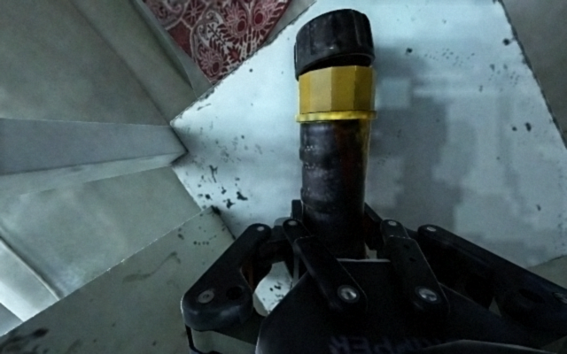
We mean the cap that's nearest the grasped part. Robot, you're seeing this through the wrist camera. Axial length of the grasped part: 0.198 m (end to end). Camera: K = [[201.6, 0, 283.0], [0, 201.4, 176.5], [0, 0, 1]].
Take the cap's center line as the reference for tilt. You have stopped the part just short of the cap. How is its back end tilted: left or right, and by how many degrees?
Left, 7.6°
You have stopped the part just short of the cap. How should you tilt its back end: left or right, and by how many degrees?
Right, 7.6°
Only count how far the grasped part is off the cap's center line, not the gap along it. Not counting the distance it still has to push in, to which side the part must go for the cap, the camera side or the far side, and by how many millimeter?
To the far side, 15.1 mm.
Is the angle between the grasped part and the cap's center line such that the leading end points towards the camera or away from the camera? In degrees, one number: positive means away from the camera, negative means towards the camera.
-4.7
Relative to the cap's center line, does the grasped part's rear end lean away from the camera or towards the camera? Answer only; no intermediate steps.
Away
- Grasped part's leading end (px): (335, 76)
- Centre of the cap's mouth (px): (333, 71)
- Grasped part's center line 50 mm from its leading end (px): (333, 157)
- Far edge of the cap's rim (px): (334, 81)
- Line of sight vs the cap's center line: 72.7 degrees
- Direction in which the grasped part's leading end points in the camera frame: [-0.04, -0.97, -0.25]
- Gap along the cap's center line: 7.7 mm
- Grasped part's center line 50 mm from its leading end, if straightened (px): (344, 157)
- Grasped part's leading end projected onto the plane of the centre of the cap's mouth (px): (334, 63)
